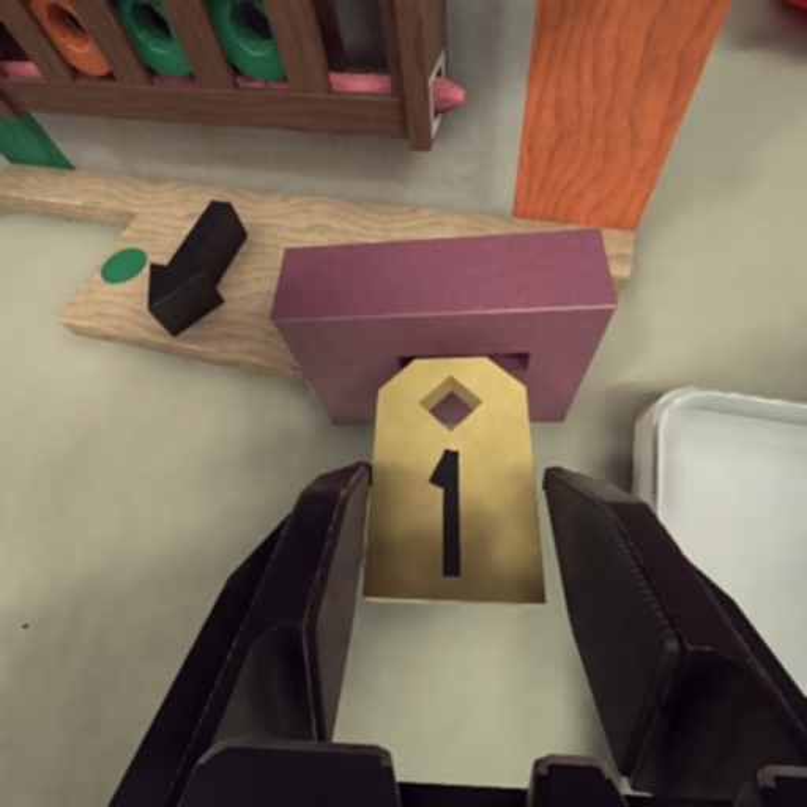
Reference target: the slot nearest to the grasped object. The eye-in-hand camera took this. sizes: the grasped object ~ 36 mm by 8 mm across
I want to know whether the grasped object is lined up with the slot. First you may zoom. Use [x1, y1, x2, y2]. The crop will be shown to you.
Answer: [220, 160, 680, 620]
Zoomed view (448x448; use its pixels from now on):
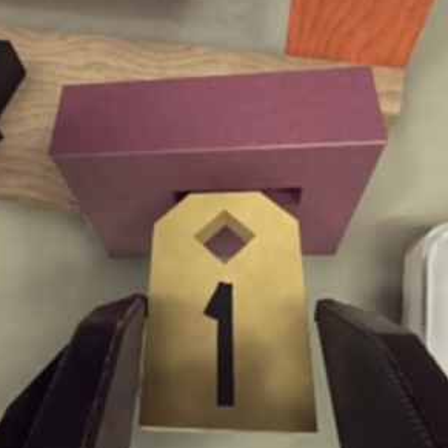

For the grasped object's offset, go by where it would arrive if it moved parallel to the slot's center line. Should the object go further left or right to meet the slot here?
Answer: right

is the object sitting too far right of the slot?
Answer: no

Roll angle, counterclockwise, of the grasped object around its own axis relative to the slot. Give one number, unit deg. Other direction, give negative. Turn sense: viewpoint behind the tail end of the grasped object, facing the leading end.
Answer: 0.4

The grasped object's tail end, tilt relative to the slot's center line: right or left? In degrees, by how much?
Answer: 0.4° left

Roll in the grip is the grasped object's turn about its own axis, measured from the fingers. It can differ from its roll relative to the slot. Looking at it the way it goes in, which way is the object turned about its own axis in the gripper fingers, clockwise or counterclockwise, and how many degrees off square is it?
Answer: 5.9° counterclockwise

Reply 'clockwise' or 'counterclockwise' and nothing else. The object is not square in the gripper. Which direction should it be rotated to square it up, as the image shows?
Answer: clockwise

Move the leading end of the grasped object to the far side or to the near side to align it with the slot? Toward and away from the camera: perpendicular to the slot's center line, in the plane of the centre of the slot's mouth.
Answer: Far side

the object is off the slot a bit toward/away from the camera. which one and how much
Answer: toward, 11 mm

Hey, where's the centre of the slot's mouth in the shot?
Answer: [236, 198]

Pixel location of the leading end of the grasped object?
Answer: [224, 200]

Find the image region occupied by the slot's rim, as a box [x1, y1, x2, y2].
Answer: [171, 187, 303, 208]

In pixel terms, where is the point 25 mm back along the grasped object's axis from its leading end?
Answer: [225, 287]

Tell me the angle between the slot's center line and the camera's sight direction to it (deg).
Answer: 57.3

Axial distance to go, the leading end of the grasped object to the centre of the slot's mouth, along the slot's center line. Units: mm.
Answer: 7 mm

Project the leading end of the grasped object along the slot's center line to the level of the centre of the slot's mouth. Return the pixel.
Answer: [224, 177]

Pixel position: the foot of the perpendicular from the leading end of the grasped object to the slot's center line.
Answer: [236, 219]
